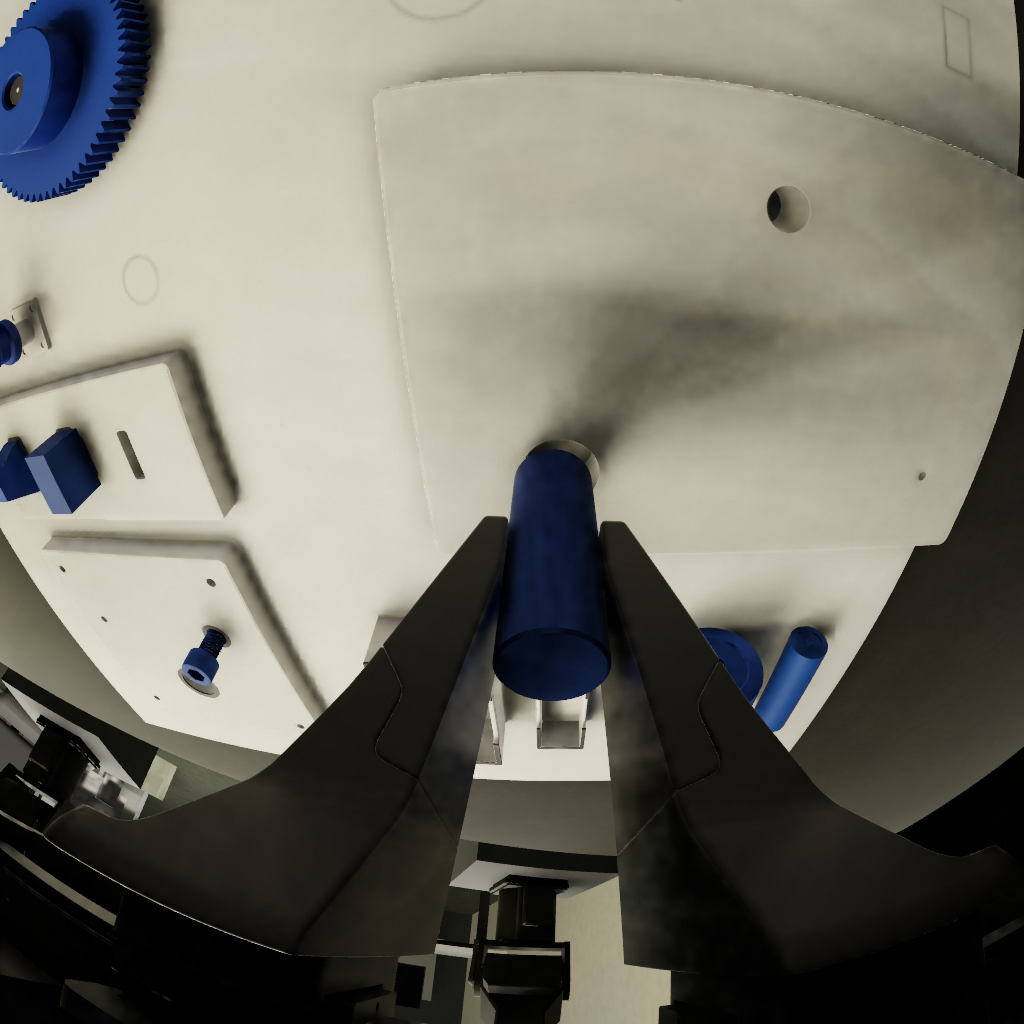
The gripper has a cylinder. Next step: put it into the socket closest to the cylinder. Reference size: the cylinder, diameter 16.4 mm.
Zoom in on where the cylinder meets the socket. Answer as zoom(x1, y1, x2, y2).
zoom(360, 330, 800, 770)
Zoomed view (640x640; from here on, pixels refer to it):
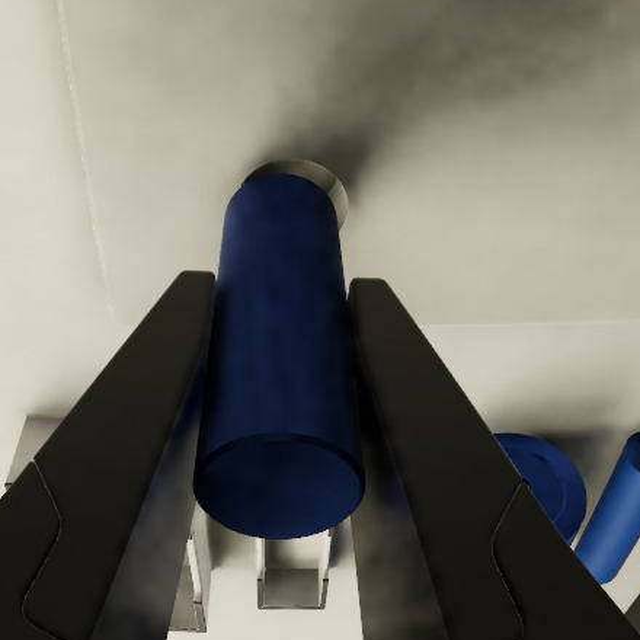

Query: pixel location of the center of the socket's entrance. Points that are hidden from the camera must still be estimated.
(291, 208)

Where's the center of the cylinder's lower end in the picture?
(280, 221)

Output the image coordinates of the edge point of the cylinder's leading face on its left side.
(224, 222)

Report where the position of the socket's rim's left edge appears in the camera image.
(235, 209)

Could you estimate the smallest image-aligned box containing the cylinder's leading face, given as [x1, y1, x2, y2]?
[224, 171, 336, 268]

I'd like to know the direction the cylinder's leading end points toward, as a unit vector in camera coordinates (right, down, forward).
[0.07, -0.57, 0.82]

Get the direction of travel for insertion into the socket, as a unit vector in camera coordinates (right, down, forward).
[0.06, -0.60, 0.80]

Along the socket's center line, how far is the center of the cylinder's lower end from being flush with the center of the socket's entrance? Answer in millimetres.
4.2 mm

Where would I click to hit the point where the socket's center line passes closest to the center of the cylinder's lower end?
(292, 223)

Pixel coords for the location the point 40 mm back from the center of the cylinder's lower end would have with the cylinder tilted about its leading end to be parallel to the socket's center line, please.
(280, 433)

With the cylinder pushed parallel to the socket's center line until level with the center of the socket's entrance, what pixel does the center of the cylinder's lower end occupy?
(280, 206)

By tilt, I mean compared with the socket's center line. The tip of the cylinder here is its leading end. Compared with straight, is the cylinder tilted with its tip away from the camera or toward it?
It's tilted with its tip away from the camera.

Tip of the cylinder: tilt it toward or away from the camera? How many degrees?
Toward, 2°

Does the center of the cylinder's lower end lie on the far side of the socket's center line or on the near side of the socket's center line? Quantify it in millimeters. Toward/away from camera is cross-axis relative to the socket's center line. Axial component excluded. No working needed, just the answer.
near side, 0.4 mm

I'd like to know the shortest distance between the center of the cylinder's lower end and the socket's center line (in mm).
1.7 mm
